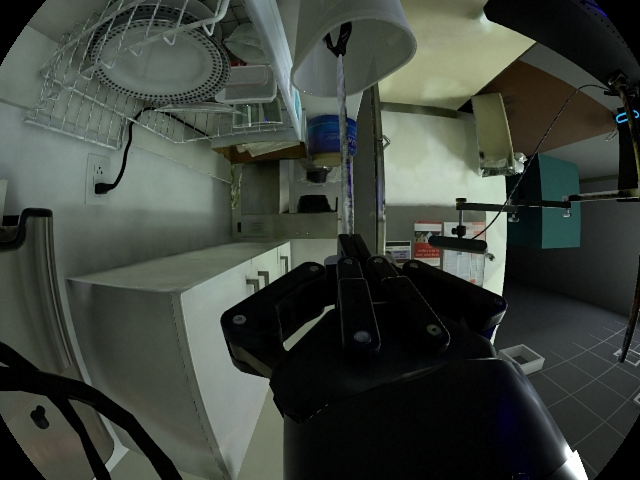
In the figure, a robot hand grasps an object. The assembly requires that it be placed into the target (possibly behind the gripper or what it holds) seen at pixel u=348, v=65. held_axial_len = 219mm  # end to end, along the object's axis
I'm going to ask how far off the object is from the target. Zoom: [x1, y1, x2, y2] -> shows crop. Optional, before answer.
[250, 0, 490, 240]
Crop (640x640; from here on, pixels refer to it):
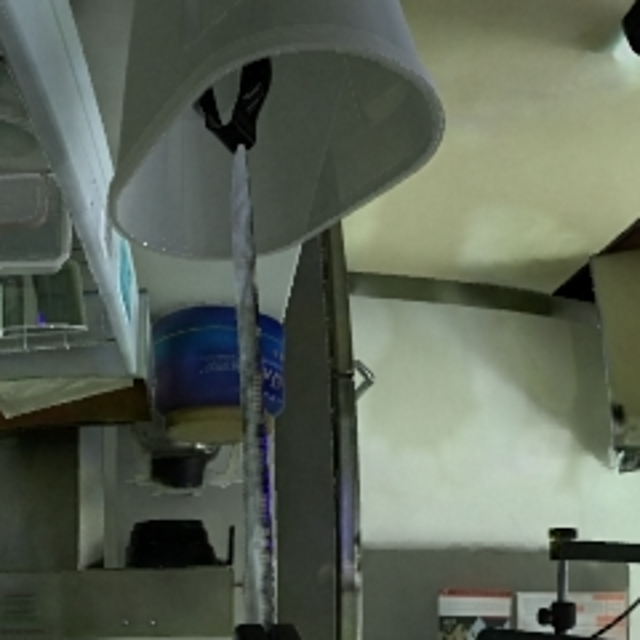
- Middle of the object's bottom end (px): x=239, y=147
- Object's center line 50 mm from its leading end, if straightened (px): x=244, y=253
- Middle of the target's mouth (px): x=262, y=174
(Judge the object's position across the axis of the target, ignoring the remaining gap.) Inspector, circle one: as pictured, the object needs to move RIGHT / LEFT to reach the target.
Right
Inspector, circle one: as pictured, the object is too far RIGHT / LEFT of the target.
Left
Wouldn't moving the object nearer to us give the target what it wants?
No
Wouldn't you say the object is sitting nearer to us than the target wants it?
Yes
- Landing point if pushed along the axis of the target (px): x=239, y=146
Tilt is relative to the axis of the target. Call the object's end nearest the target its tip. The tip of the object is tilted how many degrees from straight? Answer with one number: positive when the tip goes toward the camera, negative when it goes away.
-13°
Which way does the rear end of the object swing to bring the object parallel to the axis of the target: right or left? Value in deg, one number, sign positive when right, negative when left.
-1
